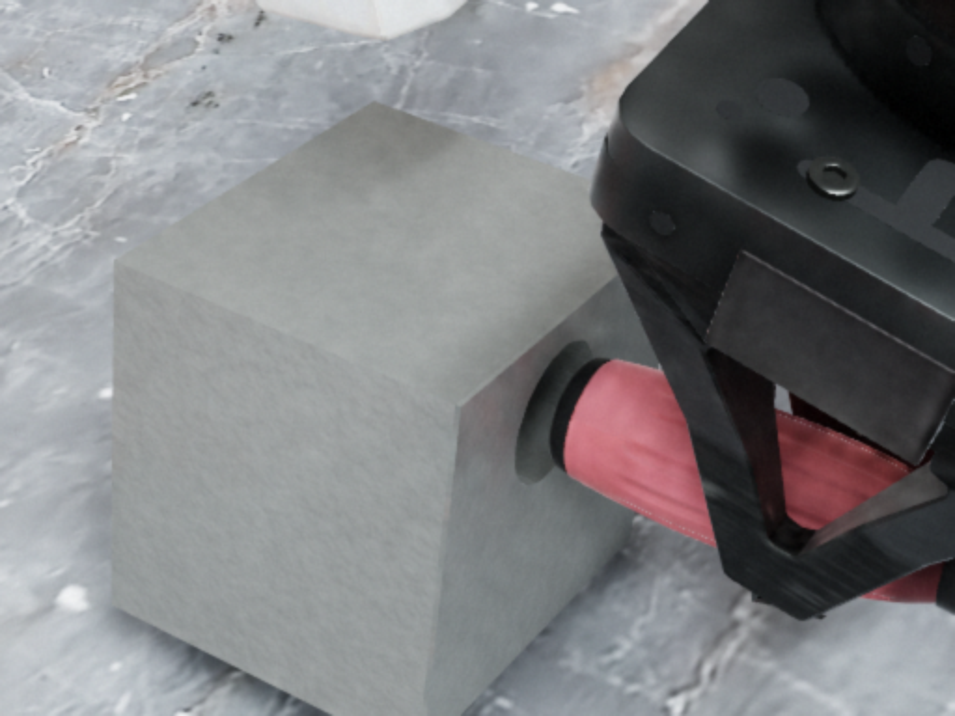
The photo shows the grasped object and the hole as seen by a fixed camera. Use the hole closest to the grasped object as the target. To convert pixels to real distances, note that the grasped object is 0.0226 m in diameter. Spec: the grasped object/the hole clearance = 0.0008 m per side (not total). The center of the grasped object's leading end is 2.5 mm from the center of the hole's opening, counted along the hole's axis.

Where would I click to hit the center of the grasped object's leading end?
(569, 408)
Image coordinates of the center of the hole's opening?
(554, 413)
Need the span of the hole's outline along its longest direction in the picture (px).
156 px
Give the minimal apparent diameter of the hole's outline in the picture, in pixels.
55 px
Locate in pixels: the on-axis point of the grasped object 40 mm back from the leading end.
(806, 502)
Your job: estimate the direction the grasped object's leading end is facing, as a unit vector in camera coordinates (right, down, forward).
[-0.86, -0.34, 0.39]
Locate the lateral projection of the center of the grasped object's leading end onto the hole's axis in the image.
(568, 418)
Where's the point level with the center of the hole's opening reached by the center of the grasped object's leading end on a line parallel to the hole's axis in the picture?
(555, 402)
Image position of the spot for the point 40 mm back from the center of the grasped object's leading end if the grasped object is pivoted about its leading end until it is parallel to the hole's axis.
(805, 505)
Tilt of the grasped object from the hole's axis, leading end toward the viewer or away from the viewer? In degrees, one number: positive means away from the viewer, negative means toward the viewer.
0
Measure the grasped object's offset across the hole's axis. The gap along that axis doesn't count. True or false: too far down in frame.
False
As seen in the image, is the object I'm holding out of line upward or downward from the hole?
upward
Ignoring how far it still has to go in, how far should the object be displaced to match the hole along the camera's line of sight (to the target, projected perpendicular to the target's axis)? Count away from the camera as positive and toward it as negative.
+1 mm
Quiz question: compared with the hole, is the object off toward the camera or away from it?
Toward it
